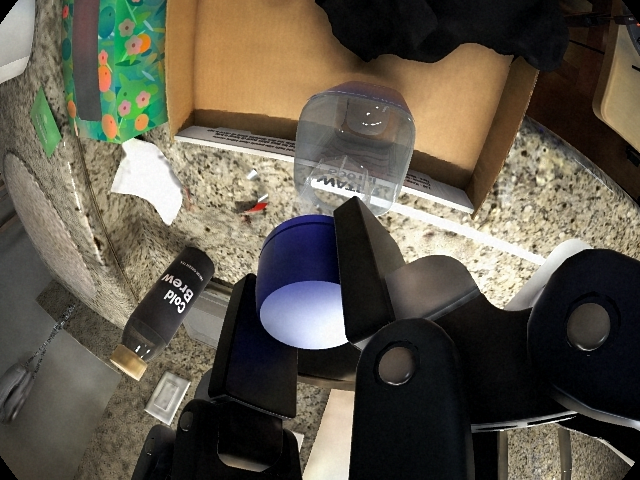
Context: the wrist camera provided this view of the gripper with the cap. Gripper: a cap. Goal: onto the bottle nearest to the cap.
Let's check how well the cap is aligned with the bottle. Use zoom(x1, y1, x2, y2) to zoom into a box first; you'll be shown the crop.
zoom(190, 130, 460, 400)
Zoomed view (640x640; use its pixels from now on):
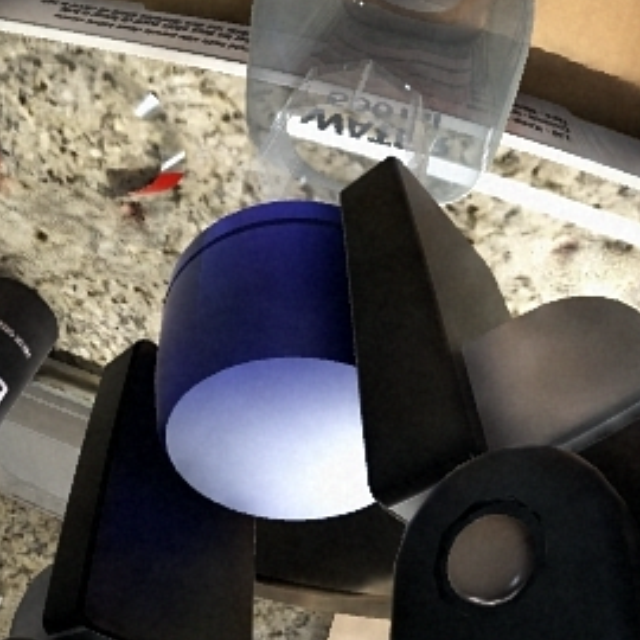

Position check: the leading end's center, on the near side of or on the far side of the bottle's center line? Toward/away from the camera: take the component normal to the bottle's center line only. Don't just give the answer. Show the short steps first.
Leading end at (295, 310), bottle at (337, 179)
Gap along the axis ≈ 25.1 mm
Pushed straight on, it lands at (335, 200)
Its miss has a component of 19.8 px to the far side
Scale that way ≈ 5.54 px/mm
Offset = 19.8 / 5.54 = 3.6 mm
Answer: Far side

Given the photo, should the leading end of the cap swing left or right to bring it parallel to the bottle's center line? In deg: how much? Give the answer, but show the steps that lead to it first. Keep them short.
Leading end at (295, 310)
20 mm back along its center line: (293, 440)
If it were straight, that would be at (247, 443)
The difference has a component of 41.6 px right
At about 10.13 px/mm, that's 41.6 / 10.13 = 4.1 mm
Its rear end leans asin(4.1 / 20) = 12° that way, so its leading end points left
Answer: 12 degrees right

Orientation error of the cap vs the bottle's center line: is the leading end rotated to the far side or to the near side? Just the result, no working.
Far side

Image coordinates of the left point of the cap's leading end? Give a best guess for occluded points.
(167, 280)

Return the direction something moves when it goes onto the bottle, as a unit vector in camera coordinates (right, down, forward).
[0.23, -0.61, 0.76]

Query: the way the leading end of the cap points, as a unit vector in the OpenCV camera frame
[-0.01, -0.57, 0.82]

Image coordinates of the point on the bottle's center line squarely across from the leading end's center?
(296, 288)
